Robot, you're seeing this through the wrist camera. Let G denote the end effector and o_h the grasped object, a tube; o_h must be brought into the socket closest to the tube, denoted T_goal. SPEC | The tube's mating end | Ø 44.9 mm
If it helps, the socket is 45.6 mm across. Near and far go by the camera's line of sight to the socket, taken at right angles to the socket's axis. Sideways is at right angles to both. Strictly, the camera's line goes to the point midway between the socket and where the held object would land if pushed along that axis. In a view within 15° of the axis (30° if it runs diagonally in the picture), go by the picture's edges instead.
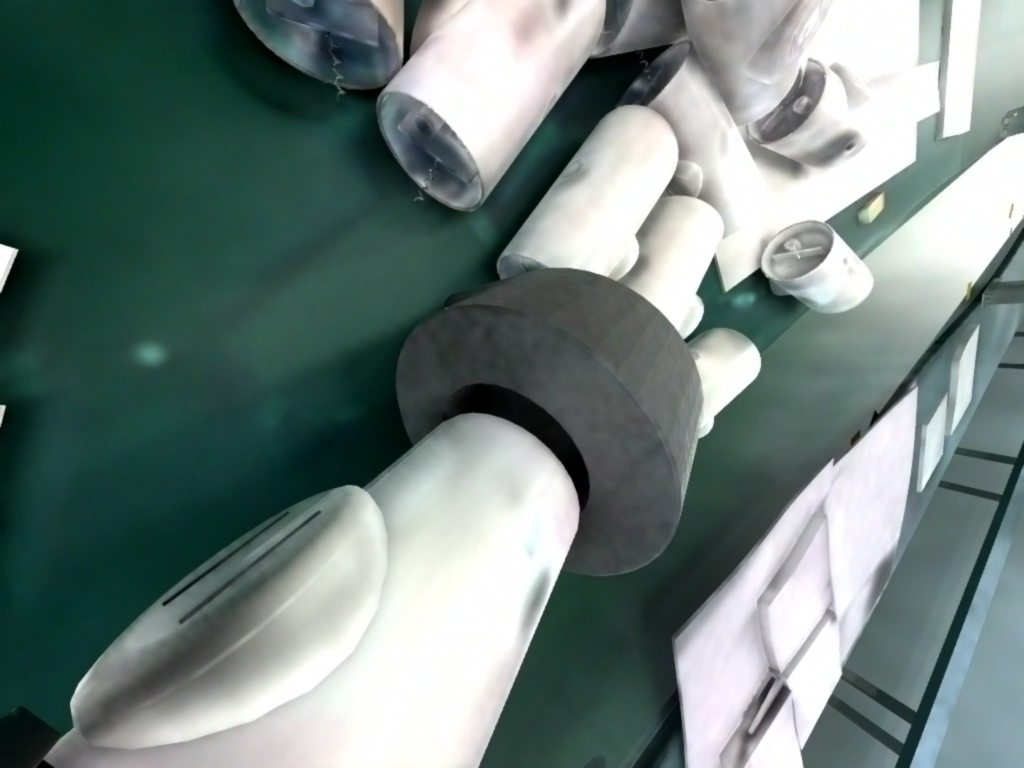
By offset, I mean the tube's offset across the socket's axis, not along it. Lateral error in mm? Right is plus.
2.6 mm

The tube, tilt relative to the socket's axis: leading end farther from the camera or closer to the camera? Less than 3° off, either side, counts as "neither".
farther

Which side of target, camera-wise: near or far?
Far.

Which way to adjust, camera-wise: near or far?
Near.

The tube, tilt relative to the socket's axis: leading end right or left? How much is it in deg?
left, 1.9°

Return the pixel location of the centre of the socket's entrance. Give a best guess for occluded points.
(507, 459)

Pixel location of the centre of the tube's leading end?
(502, 480)

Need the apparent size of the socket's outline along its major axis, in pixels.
175 px

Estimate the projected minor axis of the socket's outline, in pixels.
105 px

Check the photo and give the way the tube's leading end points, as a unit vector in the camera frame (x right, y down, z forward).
[0.47, -0.43, 0.77]

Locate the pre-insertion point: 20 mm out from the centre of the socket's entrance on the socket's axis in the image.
(459, 514)

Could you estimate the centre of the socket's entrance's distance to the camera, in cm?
9.2 cm

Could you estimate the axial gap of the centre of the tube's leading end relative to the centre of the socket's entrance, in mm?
2.6 mm

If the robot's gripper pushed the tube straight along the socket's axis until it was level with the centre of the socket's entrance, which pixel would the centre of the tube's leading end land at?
(507, 474)

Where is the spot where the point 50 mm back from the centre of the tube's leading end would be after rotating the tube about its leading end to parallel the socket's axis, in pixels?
(337, 682)

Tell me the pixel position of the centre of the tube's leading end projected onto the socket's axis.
(502, 465)
